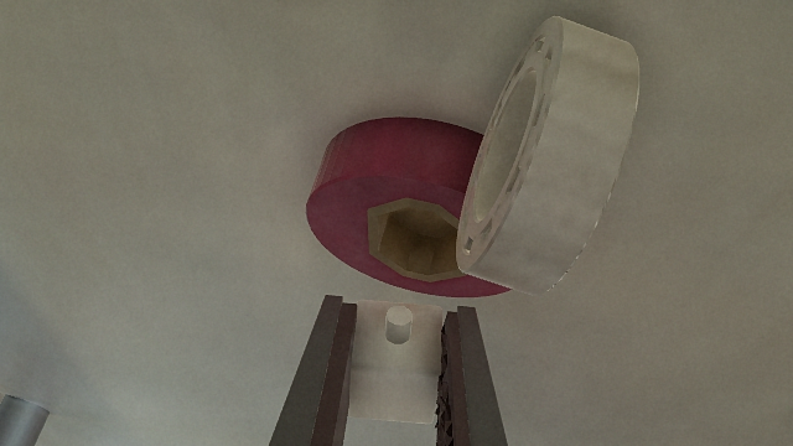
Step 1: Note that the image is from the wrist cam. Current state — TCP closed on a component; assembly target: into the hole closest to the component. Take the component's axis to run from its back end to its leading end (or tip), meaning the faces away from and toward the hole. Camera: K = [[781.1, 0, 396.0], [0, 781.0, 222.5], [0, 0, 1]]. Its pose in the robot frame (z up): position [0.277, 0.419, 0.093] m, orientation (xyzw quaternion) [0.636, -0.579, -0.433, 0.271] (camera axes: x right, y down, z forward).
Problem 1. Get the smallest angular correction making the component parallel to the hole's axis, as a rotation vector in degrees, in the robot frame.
[-11, -18, 0]

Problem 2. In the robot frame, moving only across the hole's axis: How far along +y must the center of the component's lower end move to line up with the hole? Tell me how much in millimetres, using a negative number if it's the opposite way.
0.1

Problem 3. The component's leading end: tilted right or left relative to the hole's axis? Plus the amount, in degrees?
Left, 8 deg

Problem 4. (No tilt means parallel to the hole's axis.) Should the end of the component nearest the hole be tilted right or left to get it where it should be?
right

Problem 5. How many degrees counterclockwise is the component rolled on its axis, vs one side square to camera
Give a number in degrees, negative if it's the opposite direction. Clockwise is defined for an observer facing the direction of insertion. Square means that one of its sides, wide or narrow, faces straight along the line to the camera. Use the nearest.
-1

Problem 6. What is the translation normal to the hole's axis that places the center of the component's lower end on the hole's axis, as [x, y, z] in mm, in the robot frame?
[-0.1, 0.1, 0.0]

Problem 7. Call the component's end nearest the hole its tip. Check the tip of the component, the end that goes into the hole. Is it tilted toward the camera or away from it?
Away from it
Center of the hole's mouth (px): (419, 243)
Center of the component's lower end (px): (397, 328)
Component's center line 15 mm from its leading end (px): (392, 388)
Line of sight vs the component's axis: 50 deg
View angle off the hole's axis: 62 deg
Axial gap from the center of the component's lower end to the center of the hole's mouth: 20.4 mm
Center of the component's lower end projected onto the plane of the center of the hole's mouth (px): (419, 243)
